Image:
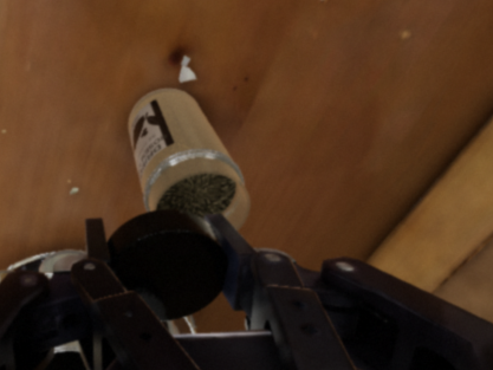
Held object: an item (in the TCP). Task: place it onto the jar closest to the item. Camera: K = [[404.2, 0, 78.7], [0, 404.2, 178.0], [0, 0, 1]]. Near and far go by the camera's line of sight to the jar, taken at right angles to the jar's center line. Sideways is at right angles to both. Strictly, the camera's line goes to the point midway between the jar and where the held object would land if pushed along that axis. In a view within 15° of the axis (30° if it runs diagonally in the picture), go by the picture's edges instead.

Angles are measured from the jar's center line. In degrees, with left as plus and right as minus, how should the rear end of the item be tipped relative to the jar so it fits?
+3°

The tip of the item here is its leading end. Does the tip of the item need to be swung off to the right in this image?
Yes.

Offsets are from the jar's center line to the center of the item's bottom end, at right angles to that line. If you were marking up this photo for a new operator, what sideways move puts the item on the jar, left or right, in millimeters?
Right, 20.3 mm

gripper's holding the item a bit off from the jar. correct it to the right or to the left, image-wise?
to the right
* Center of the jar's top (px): (200,212)
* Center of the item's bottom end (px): (160,256)
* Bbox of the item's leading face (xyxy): [102, 208, 218, 297]
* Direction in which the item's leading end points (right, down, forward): [-0.05, -0.51, 0.86]
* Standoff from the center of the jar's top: 17.3 mm
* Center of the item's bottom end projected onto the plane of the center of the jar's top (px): (153,227)
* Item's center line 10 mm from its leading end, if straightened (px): (164,275)
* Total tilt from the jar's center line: 4 degrees
